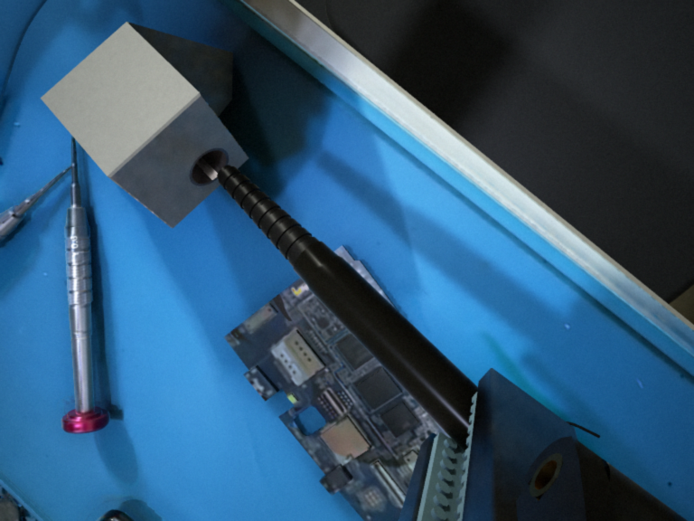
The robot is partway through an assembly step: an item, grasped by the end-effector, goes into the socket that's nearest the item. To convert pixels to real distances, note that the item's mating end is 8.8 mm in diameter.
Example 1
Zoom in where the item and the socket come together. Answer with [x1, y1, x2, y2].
[160, 120, 290, 250]
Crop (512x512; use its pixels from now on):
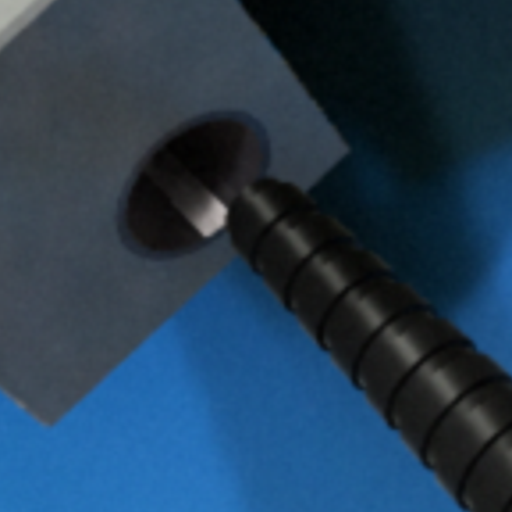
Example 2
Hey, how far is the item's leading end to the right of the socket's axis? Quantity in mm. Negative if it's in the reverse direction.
+2.0
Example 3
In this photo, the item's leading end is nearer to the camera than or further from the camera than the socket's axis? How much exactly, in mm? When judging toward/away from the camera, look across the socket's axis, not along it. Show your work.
Leading end at [252, 204], socket at [194, 186]
Gap along the axis ≈ 2.7 mm
Pushed straight in, it lands at [230, 181]
Its miss has a component of 21.5 px further from the camera
Scale that way ≈ 8.65 px/mm
Offset = 21.5 / 8.65 = 2.5 mm
Final answer: 2.5 mm further
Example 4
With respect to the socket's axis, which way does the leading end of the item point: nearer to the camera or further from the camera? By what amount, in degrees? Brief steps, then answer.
If it were straight, the item would be seen about 54° from end-on
It's seen about 58° from end-on
Its tail end leans 58 - 54 = 4° further from the camera, so its leading end points nearer to the camera
Final answer: 4° nearer
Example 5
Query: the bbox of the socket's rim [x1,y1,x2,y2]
[126, 119, 261, 250]
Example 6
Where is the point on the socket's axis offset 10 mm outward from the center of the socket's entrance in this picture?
[277, 272]
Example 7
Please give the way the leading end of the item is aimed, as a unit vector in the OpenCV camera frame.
[-0.68, -0.66, 0.33]
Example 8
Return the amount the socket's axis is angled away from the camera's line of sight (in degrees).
53
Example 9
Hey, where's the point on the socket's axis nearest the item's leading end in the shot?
[216, 209]
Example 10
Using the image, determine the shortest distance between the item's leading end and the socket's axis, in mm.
3.2
